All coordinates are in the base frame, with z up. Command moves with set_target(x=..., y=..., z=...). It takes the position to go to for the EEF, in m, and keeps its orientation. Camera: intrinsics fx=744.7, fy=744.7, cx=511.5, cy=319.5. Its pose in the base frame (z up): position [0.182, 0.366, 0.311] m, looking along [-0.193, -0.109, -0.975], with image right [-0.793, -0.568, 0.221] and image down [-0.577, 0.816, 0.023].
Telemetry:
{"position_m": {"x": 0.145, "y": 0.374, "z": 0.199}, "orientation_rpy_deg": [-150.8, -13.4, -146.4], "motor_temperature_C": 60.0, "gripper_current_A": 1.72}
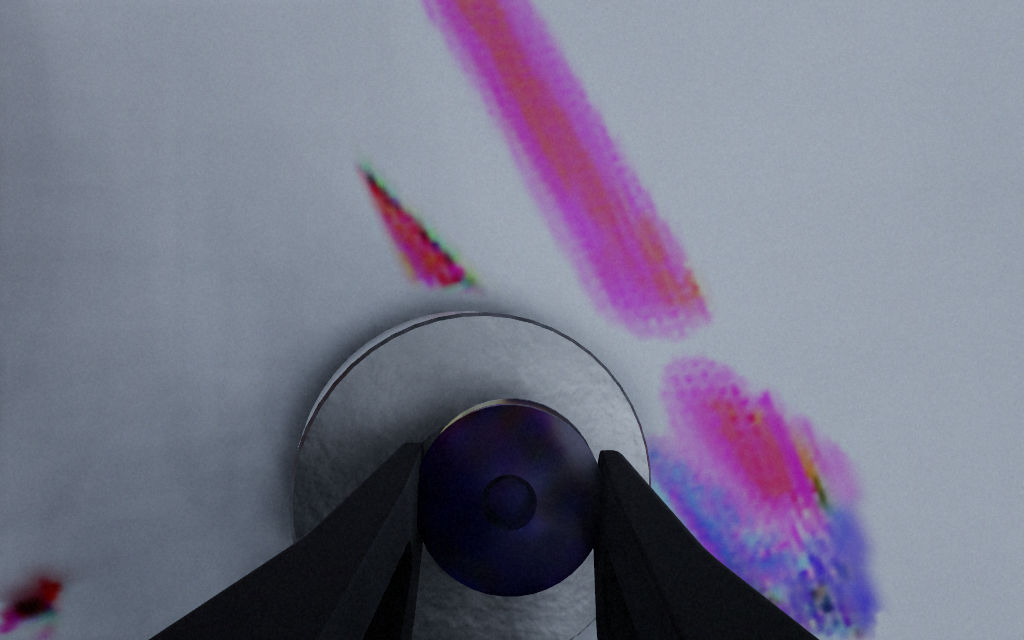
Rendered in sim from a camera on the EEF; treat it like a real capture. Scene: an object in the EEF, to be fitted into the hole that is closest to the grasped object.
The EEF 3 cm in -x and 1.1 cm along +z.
set_target(x=0.115, y=0.374, z=0.210)

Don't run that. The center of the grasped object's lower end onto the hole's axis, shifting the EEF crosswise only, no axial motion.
set_target(x=0.144, y=0.380, z=0.199)
